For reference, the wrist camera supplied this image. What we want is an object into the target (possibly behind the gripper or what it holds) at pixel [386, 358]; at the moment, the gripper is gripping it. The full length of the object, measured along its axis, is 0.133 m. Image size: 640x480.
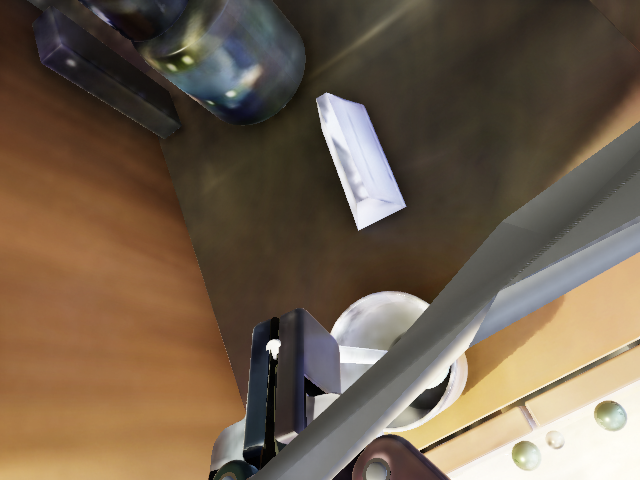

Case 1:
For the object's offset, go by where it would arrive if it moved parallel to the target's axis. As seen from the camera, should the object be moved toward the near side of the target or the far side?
far
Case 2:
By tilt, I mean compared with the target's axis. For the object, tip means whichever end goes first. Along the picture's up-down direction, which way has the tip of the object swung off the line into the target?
Upward
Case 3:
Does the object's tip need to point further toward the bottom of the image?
Yes
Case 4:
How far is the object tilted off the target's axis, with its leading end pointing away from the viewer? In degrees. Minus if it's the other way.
1
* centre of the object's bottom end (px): (422, 360)
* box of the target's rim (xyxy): [328, 294, 451, 427]
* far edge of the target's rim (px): (329, 344)
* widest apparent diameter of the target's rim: 133 px
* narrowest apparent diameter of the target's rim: 123 px
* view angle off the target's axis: 20 degrees
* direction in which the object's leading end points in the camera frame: [0.45, 0.21, 0.87]
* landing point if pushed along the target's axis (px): (424, 360)
